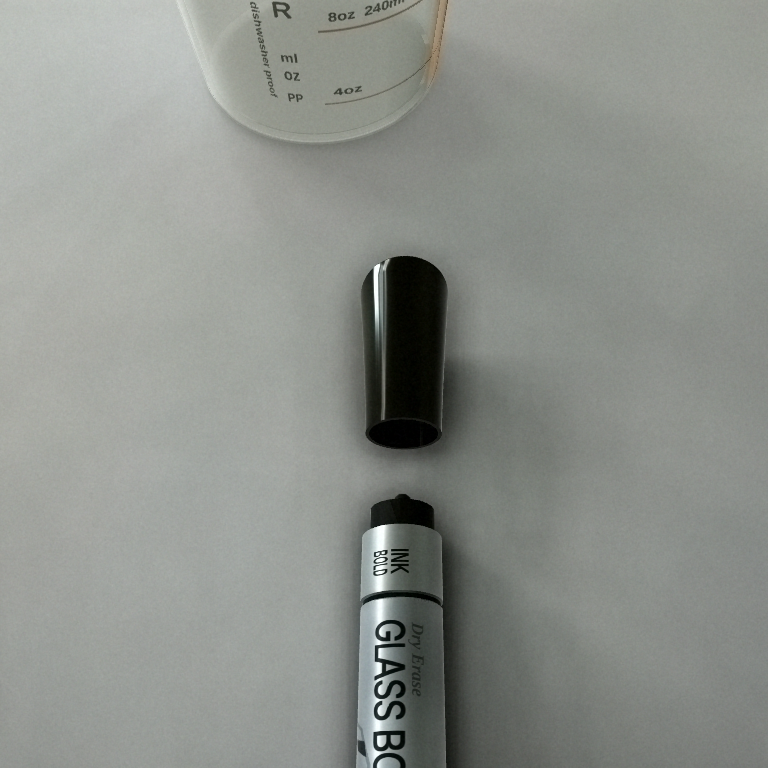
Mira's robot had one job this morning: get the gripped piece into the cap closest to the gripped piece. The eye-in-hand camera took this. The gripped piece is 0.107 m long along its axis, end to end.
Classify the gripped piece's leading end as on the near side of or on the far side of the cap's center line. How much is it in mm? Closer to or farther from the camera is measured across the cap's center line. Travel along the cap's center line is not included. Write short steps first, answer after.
Leading end at [402, 494], cap at [403, 434]
Gap along the axis ≈ 11.6 mm
Pushed straight in, it lands at [402, 443]
Its miss has a component of 9.1 px to the far side
Scale that way ≈ 1.91 px/mm
Offset = 9.1 / 1.91 = 4.8 mm
=> far side, 4.8 mm
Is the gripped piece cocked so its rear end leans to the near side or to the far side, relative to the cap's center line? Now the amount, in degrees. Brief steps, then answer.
If it were straight, the gripped piece would be seen about 70° from end-on
It's seen about 66° from end-on
Its rear end leans 70 - 66 = 4° to the near side, so its leading end points to the far side
=> near side, 4°
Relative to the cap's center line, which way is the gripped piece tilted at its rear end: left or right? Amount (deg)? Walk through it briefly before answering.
Leading end at [402, 494]
30 mm back along its center line: [401, 639]
If it were straight, that would be at [401, 641]
The difference has a component of 0.2 px right
At about 5.22 px/mm, that's 0.2 / 5.22 = 0.0 mm
Its rear end leans asin(0.0 / 30) = 0° that way
=> 0°
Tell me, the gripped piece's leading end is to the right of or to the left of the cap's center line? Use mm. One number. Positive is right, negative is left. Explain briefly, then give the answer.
Leading end at [402, 494], cap at [403, 434]
Gap along the axis ≈ 11.6 mm
Pushed straight in, it lands at [402, 443]
Its miss has a component of 0.9 px left
Scale that way ≈ 4.69 px/mm
Offset = 0.9 / 4.69 = 0.2 mm
=> -0.2
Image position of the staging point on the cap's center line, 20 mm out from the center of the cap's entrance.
[403, 525]
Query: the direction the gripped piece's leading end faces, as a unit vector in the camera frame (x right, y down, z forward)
[0.01, -0.86, 0.52]
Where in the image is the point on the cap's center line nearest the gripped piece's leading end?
[403, 485]
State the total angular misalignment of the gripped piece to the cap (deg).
3°
